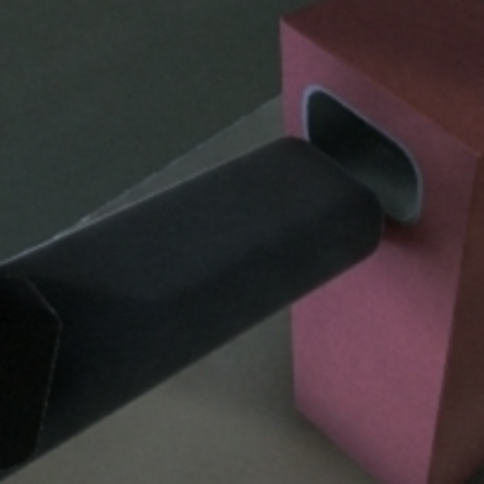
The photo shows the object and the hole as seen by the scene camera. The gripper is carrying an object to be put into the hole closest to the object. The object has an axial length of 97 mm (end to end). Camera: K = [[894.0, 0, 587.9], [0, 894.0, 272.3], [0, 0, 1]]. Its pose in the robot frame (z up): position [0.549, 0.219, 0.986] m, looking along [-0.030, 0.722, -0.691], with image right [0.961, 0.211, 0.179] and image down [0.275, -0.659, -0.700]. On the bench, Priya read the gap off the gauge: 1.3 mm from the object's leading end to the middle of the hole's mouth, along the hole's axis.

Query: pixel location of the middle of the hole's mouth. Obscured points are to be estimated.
[360, 156]

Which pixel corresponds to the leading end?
[344, 186]

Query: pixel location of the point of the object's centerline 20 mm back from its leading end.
[240, 241]

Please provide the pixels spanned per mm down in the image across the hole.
6.5

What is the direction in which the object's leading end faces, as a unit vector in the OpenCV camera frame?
[0.60, -0.47, 0.65]

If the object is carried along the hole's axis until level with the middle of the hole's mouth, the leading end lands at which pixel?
[350, 183]

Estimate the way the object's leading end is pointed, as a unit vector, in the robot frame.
[0.42, 0.91, -0.01]

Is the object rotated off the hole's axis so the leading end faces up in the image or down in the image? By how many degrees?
Down, 0.4°

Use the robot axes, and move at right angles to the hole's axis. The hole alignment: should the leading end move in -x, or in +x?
+x

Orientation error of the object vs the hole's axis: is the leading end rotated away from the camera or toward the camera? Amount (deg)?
Away, 0.6°

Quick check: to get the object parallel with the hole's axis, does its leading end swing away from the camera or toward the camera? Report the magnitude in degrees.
Toward, 0.6°

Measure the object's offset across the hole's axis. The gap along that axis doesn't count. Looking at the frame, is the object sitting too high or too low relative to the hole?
Too low

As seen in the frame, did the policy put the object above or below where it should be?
Below

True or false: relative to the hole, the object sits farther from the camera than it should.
True

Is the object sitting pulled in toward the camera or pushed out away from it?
Pushed out away from the camera, 7 mm.

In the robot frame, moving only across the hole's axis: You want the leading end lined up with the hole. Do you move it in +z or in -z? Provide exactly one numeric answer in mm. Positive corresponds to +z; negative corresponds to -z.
7

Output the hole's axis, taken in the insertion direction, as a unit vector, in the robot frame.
[0.43, 0.91, 0.00]

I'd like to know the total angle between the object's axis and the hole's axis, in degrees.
0.7°
